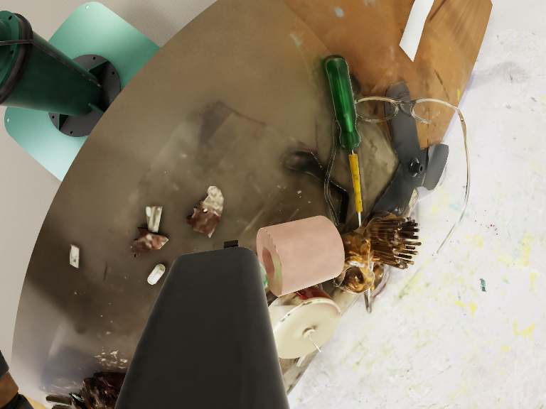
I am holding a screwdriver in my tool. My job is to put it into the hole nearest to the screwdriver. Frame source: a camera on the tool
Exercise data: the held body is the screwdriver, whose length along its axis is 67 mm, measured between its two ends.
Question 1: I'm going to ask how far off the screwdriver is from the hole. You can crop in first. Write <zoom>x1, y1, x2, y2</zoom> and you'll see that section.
<zoom>230, 210, 330, 310</zoom>
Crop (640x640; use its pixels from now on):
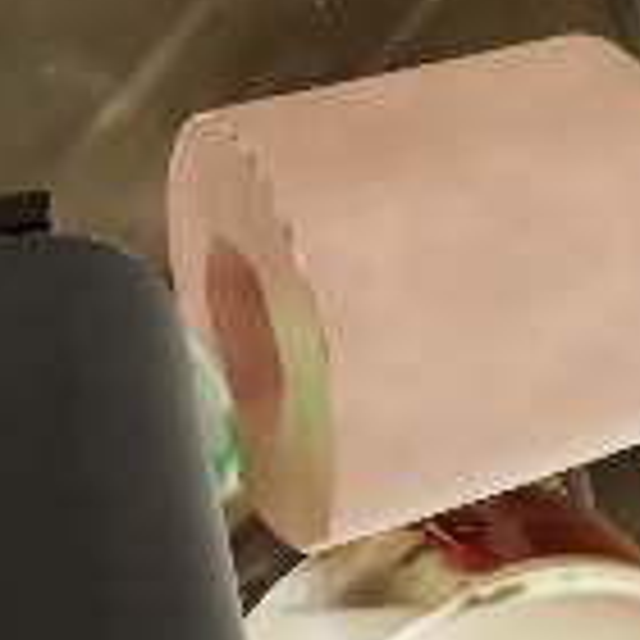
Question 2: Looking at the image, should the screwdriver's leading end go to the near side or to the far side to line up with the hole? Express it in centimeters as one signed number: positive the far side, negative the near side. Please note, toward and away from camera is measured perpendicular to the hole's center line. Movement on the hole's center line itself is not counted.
+0.31
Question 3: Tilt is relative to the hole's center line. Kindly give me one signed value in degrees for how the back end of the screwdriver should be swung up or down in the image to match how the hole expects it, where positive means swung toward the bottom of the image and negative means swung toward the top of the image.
-3°
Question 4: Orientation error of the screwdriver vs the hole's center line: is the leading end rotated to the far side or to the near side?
near side
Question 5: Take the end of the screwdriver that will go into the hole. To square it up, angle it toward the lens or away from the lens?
Away from the lens
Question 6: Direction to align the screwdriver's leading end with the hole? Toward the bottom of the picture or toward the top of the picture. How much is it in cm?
up, 0.80 cm
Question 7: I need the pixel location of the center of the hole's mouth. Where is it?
[242, 336]
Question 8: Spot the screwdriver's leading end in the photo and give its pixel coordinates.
[219, 402]
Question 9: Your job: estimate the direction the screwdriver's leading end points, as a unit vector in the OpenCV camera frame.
[0.93, -0.23, 0.29]
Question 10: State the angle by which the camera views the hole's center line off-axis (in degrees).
74°
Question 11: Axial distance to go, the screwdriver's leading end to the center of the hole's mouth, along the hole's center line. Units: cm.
0.64 cm
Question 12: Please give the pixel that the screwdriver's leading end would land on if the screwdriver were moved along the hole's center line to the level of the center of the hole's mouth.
[263, 390]
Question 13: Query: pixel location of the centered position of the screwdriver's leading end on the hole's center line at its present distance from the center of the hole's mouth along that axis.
[198, 346]
